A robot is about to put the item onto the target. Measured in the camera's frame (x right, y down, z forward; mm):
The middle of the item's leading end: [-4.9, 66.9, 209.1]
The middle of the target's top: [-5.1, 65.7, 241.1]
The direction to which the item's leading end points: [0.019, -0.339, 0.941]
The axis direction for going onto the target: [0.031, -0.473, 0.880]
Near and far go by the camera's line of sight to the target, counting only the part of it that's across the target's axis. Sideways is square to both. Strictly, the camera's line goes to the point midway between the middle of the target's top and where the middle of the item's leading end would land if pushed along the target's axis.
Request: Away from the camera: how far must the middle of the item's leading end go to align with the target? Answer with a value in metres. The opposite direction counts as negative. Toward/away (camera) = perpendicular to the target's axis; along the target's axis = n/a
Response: 0.0141
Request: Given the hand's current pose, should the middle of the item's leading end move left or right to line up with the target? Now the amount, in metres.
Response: left, 0.0002 m
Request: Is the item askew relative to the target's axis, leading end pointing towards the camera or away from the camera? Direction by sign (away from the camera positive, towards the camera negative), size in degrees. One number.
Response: 8
